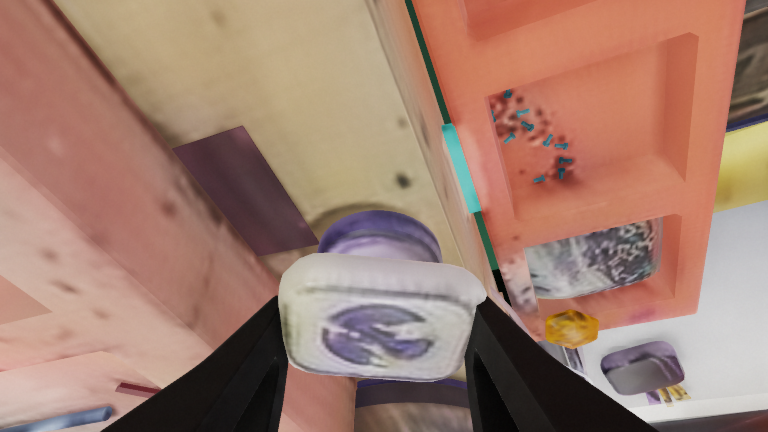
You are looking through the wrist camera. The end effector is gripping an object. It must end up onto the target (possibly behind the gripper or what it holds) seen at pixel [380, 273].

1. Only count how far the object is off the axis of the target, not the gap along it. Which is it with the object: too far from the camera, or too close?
Too close to the camera, 3.6 mm.

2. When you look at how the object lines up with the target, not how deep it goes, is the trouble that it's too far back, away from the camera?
No

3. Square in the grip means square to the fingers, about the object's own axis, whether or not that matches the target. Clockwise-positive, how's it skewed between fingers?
+7°

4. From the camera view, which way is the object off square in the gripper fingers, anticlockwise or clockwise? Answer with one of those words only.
clockwise

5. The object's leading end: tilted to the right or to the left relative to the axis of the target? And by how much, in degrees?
0°

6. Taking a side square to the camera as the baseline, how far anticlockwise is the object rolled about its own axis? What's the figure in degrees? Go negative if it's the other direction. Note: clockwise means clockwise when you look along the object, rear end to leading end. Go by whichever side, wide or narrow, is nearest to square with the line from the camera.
-6

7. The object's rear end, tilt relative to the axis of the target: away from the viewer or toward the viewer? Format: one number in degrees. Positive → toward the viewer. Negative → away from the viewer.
1
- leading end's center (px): [379, 304]
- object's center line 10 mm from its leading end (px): [378, 339]
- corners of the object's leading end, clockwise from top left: [289, 244], [485, 263], [449, 351], [290, 338]
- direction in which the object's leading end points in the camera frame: [0.01, -0.67, 0.74]
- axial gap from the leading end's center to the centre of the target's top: 13.1 mm
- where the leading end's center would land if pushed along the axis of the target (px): [379, 264]
